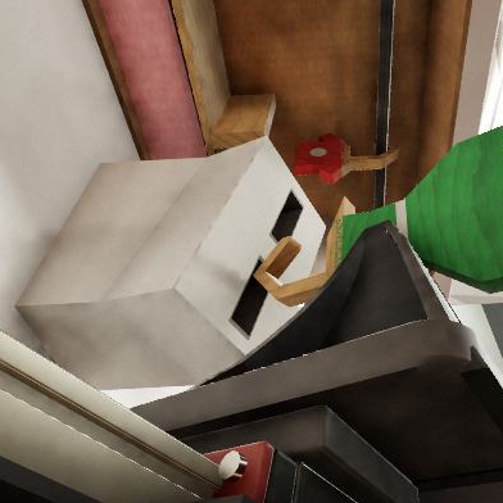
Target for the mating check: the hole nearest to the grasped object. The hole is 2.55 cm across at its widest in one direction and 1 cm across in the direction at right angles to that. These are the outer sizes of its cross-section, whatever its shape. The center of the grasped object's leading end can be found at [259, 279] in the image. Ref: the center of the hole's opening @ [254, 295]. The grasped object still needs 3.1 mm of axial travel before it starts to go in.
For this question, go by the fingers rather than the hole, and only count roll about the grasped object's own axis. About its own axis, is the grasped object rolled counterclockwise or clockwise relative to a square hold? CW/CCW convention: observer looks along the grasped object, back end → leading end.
Counterclockwise
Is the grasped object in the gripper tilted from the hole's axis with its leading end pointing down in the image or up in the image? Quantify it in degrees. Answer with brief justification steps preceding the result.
Leading end at [259, 279]
50 mm back along its center line: [393, 236]
If it were straight, that would be at [399, 255]
The difference has a component of 19.0 px up in the image
At about 3.55 px/mm, that's 19.0 / 3.55 = 5.4 mm
Its back end leans asin(5.4 / 50) = 6° that way, so its leading end points down in the image
Answer: Down, 6 degrees
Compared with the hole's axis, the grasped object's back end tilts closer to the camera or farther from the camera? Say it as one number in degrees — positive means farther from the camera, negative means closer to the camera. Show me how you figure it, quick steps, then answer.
If it were straight, the grasped object would be seen about 51° from end-on
It's seen about 51° from end-on
Its back end leans 51 - 51 = 0°
Answer: 0
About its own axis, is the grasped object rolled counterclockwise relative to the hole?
Yes
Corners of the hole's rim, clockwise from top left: [259, 258], [274, 276], [249, 336], [231, 318]
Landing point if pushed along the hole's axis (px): [252, 280]
